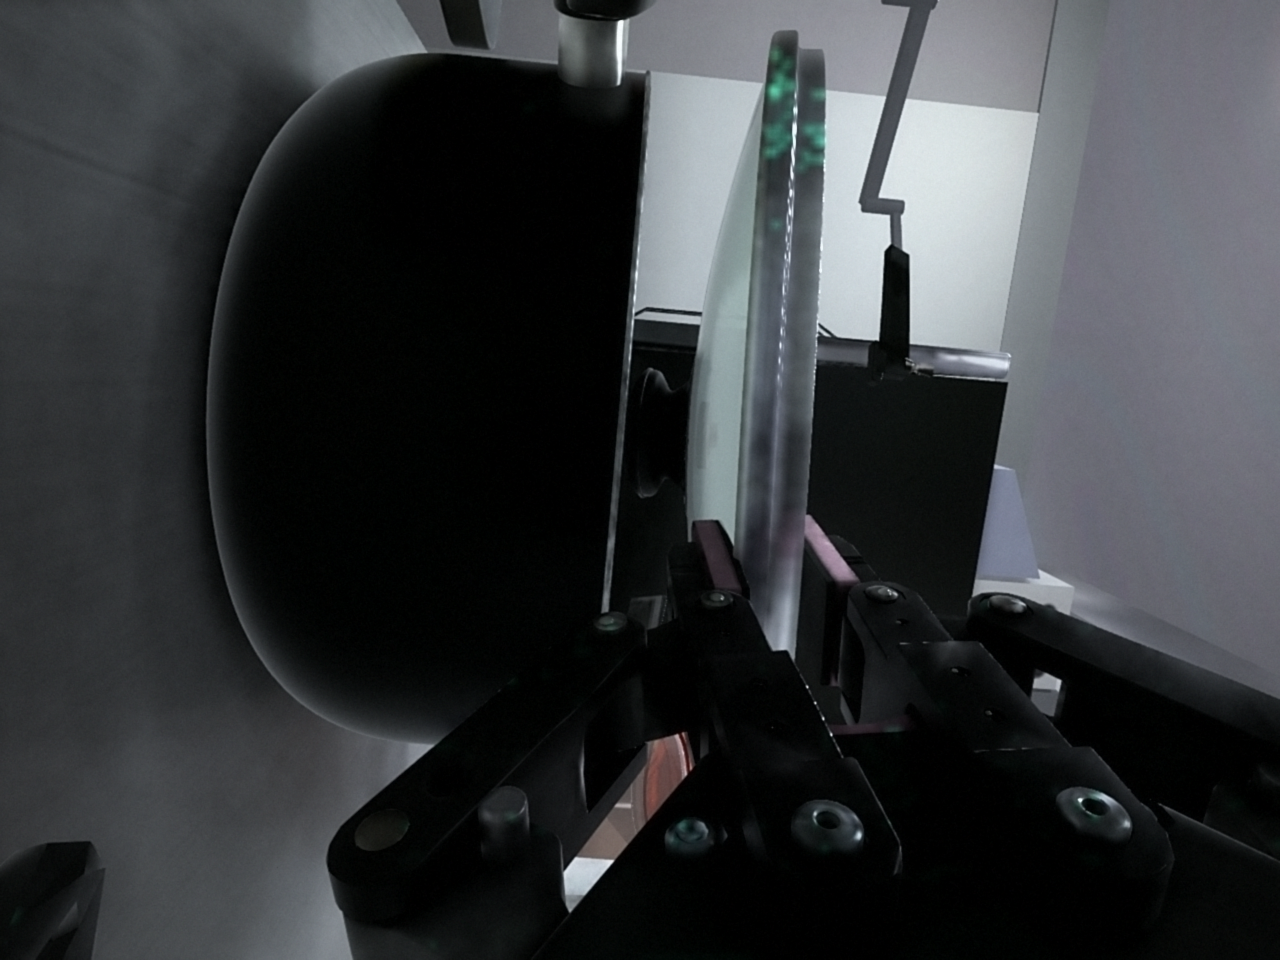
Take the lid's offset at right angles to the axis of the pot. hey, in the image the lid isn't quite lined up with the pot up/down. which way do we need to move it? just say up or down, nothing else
up

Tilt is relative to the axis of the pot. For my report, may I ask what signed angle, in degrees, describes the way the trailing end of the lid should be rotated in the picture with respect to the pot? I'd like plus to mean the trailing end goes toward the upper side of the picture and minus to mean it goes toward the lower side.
-2°

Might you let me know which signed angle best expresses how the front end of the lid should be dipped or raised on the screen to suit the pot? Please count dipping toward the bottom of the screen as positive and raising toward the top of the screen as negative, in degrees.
-2°

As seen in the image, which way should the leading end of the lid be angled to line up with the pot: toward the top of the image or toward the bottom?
top

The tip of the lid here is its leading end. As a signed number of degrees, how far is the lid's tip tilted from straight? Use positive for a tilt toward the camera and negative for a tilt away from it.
-12°

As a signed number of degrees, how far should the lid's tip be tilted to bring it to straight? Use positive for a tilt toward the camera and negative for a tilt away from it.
+12°
